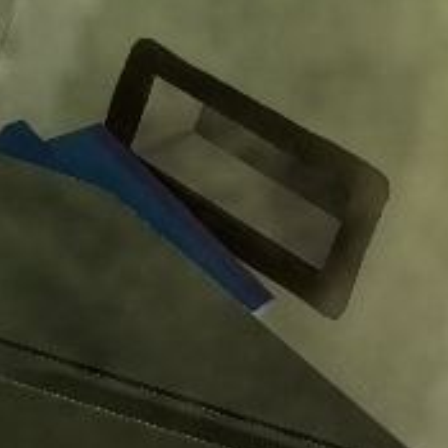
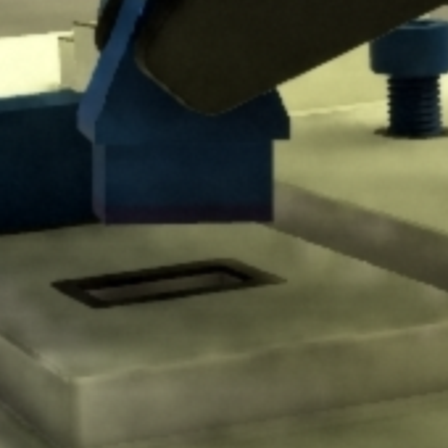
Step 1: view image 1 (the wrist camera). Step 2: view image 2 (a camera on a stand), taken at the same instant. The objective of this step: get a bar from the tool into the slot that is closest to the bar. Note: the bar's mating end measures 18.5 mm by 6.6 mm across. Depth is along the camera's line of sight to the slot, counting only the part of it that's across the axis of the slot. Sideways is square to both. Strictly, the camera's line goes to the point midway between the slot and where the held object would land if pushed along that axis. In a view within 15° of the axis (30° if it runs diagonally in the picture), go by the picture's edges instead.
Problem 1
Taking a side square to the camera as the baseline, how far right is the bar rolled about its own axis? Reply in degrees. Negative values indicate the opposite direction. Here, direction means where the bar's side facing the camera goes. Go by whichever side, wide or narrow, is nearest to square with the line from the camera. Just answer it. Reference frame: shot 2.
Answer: 14.8
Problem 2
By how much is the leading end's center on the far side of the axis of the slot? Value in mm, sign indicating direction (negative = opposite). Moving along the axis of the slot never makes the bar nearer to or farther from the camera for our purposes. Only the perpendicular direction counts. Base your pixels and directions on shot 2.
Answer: -3.0
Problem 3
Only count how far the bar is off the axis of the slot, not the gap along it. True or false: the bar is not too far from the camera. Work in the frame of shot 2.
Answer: True
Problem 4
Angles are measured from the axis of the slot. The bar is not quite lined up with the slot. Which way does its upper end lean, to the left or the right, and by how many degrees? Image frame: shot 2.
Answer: To the right, 2.7°
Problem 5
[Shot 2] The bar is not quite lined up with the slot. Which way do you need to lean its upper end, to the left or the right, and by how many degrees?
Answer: To the left, 2.7°
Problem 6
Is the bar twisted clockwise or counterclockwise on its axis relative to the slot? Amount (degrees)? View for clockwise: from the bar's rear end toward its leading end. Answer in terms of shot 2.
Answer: Clockwise, 15.2°
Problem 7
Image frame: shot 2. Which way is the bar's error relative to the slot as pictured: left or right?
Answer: Right
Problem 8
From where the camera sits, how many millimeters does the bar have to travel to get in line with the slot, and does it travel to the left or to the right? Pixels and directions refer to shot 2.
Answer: 2.2 mm, to the left
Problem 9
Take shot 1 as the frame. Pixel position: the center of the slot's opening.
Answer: (233, 171)
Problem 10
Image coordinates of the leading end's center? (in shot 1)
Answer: (162, 237)
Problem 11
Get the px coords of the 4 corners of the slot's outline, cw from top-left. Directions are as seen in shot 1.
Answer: (151, 71), (354, 191), (320, 278), (122, 153)
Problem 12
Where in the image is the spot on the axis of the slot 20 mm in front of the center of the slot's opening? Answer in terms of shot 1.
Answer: (83, 222)
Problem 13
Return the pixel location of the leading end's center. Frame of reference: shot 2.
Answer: (181, 216)
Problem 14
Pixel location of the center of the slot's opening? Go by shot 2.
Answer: (164, 282)
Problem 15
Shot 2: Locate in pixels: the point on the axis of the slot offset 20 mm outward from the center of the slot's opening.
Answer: (155, 114)
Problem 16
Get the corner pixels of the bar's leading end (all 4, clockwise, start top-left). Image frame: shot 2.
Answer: (93, 211), (254, 208), (273, 222), (105, 225)
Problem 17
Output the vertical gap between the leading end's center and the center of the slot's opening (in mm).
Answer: 8.5 mm
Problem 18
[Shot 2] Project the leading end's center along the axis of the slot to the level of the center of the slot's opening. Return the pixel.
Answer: (185, 289)
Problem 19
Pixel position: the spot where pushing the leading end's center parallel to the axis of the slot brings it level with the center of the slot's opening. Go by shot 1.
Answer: (222, 215)
